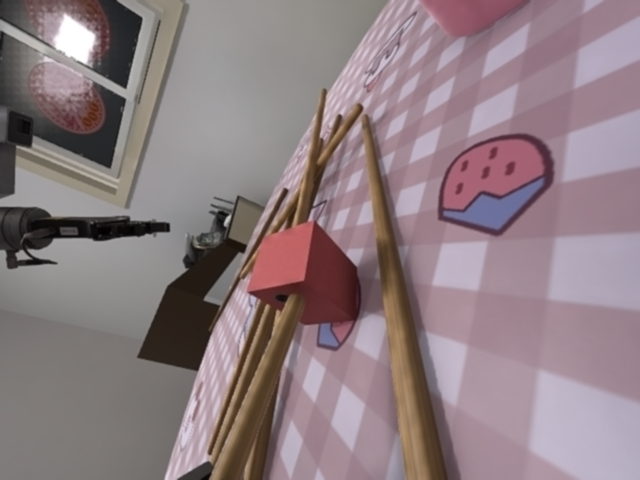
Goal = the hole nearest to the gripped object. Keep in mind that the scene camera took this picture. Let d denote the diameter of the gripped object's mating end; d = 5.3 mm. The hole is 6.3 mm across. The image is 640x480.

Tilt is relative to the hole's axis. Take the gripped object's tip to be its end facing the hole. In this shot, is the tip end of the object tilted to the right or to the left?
It's tilted to the right.

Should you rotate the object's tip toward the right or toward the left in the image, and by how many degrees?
Toward the left, 11°

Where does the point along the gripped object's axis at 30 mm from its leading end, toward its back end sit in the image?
(249, 418)

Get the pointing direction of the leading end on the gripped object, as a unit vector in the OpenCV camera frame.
[0.31, -0.76, 0.58]

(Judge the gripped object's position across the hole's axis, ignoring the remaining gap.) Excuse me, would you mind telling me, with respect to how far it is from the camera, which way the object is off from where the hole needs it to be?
Too near the camera

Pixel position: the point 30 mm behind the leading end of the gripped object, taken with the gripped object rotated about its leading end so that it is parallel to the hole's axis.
(276, 425)

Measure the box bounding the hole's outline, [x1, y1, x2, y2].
[274, 294, 293, 302]

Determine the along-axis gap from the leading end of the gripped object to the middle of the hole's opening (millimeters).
2.3 mm

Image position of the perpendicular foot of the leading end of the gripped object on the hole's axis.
(282, 305)

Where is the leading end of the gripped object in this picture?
(298, 296)

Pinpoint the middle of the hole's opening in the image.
(284, 298)
